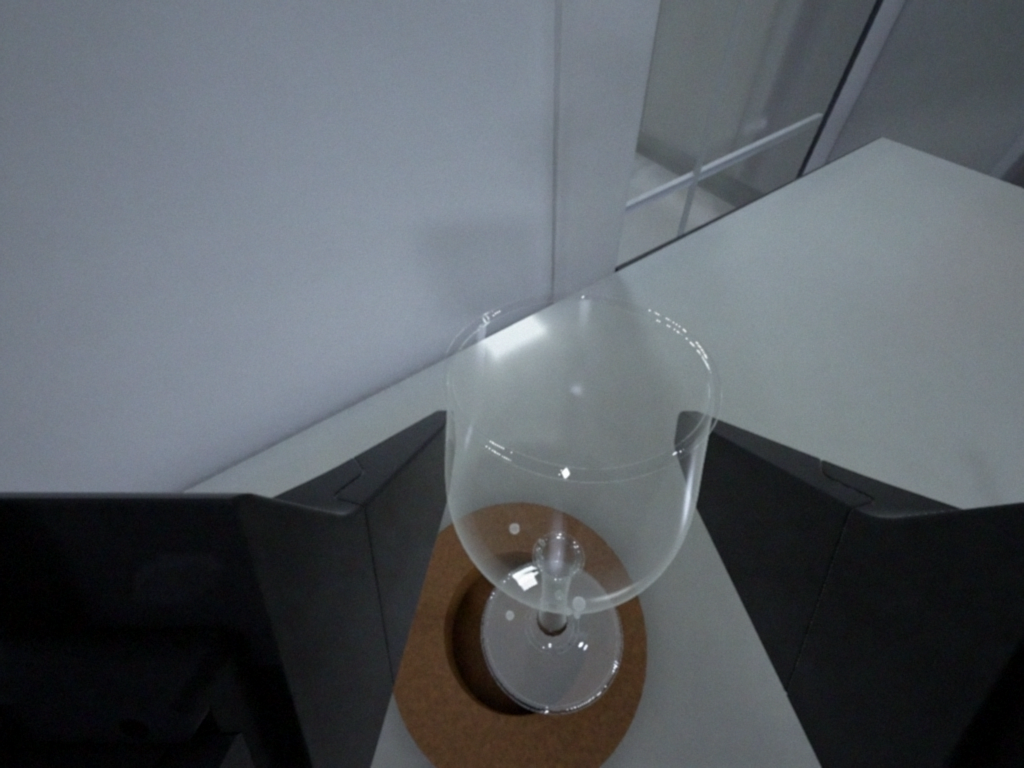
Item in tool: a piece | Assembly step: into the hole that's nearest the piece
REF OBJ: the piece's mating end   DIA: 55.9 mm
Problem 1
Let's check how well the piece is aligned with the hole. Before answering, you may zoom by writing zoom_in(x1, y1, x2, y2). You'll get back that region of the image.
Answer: zoom_in(200, 148, 820, 768)
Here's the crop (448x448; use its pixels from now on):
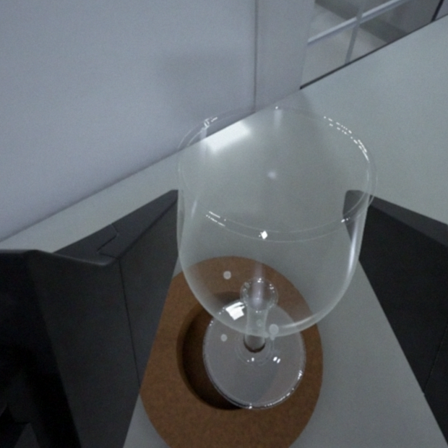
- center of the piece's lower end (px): (253, 348)
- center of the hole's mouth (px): (228, 345)
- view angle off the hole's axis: 8 degrees
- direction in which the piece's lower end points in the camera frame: [0.03, 0.73, 0.69]
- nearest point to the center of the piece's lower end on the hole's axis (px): (227, 344)
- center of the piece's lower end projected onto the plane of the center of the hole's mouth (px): (253, 349)
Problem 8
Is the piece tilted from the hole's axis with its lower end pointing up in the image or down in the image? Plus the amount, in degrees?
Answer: down, 11 degrees
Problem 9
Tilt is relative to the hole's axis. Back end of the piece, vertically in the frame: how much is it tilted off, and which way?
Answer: 11°, up
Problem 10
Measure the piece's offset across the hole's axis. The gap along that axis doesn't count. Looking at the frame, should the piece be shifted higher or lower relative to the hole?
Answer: Higher
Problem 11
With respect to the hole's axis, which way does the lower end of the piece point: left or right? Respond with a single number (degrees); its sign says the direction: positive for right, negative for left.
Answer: -2
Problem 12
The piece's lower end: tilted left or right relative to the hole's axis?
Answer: left
